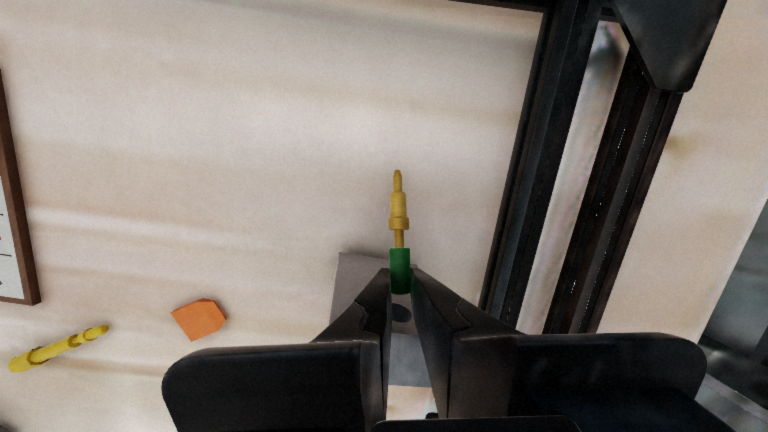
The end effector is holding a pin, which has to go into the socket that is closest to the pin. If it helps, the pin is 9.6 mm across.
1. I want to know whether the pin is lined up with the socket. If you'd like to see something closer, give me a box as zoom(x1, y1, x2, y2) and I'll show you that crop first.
zoom(310, 200, 460, 350)
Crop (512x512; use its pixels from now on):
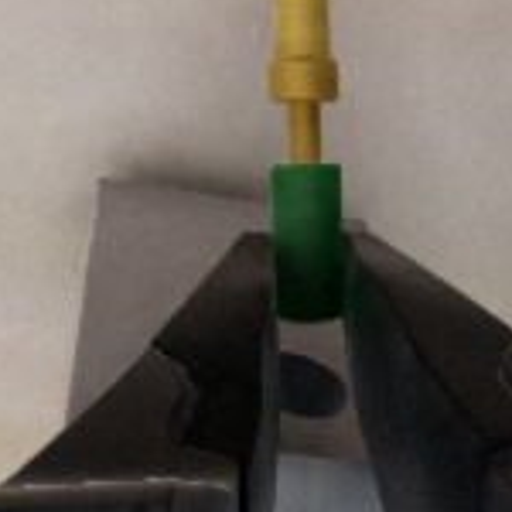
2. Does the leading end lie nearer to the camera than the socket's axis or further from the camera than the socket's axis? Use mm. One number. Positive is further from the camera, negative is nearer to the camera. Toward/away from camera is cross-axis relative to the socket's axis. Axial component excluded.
-2.5
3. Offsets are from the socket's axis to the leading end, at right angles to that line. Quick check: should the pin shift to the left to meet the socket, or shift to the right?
It should shift to the right.
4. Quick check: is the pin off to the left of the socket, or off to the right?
It's off to the left.
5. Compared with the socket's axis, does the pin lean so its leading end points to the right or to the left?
Right
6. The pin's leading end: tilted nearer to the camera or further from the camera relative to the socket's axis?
Nearer
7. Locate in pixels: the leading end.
[308, 314]
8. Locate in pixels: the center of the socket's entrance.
[299, 383]
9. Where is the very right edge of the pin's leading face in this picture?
[345, 315]
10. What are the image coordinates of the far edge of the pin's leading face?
[313, 306]
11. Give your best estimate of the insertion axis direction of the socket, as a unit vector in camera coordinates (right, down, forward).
[-0.23, 0.95, 0.22]
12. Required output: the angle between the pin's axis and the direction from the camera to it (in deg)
76 degrees
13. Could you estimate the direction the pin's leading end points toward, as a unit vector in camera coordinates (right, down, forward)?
[0.02, 1.00, -0.07]
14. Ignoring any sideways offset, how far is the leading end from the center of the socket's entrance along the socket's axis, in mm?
11.7 mm
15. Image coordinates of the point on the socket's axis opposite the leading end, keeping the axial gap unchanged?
[320, 308]
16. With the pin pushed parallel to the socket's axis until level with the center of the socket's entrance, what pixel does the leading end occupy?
[287, 391]
